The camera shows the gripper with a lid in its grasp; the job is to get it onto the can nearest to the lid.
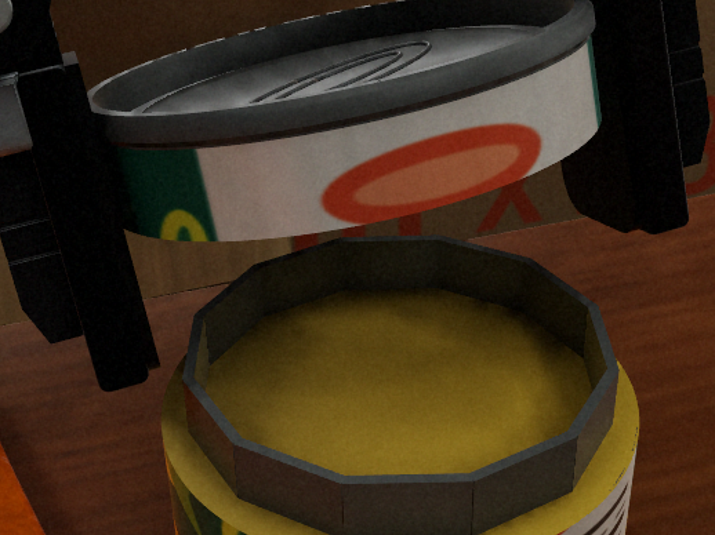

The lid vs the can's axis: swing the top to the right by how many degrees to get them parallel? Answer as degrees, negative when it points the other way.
10
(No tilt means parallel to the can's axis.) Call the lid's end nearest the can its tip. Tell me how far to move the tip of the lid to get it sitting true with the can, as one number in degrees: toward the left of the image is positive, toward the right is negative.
10°
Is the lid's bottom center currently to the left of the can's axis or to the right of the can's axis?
left
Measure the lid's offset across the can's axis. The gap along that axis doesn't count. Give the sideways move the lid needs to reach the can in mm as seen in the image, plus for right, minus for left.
+6 mm
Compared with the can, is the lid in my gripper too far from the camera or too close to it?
It's too far from the camera.
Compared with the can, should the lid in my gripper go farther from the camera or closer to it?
It should go closer to the camera.
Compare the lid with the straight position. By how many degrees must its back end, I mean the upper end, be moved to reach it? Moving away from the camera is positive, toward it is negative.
-12°
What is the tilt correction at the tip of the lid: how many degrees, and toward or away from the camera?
12° away from the camera
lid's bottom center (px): [352, 153]
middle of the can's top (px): [397, 341]
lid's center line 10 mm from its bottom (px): [336, 77]
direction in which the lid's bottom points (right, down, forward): [0.19, 0.92, 0.33]
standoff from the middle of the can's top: 21 mm
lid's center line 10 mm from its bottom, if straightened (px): [350, 81]
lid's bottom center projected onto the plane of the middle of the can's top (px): [355, 294]
